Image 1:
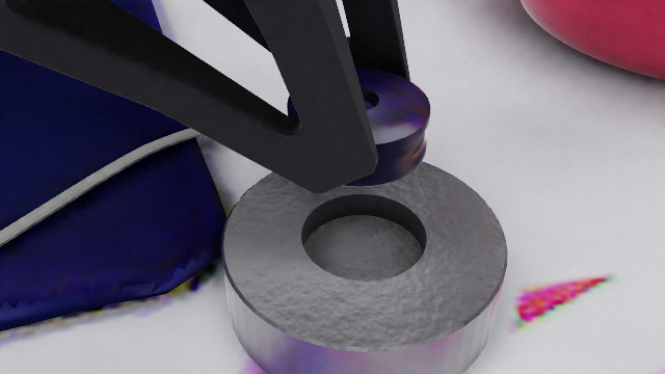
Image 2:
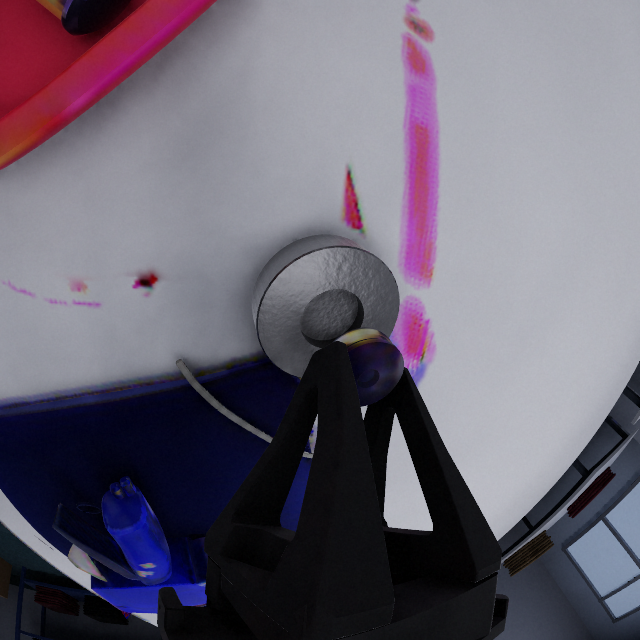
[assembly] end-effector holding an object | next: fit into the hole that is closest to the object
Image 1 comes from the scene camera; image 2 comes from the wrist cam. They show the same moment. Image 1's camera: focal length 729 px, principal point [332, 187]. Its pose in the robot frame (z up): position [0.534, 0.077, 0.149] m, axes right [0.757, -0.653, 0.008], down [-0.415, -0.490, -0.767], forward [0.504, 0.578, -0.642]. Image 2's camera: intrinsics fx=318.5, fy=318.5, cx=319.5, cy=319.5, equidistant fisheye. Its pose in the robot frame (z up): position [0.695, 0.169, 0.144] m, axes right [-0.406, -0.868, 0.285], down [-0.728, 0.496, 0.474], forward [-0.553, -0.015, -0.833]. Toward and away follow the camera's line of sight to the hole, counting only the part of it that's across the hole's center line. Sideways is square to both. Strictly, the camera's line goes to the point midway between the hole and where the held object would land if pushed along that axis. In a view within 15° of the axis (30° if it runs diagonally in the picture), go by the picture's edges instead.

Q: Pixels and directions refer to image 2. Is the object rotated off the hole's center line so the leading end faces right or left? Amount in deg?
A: 1 degree right
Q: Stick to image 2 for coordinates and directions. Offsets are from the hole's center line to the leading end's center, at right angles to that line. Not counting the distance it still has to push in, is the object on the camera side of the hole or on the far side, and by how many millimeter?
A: On the far side, 2.5 mm.
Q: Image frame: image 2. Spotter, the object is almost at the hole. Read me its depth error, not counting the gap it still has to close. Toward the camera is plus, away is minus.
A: -2.5 mm
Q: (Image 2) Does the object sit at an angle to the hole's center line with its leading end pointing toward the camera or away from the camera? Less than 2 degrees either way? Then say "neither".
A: neither
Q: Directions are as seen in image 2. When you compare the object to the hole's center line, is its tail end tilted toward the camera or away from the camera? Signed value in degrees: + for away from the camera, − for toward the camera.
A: -1
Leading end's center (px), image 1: [357, 147]
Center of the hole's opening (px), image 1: [363, 234]
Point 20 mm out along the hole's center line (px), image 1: [367, 165]
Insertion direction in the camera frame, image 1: [-0.01, 0.77, 0.64]
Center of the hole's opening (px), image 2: [333, 320]
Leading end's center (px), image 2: [356, 359]
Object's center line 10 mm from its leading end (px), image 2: [367, 376]
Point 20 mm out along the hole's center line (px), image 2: [350, 345]
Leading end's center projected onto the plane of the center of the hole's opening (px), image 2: [334, 325]
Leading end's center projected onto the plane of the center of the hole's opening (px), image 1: [353, 238]
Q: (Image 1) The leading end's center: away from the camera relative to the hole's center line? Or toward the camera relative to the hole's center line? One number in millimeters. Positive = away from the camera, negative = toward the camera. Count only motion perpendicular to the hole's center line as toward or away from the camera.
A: -1.3
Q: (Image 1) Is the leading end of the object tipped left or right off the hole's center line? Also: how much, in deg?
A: 0 degrees
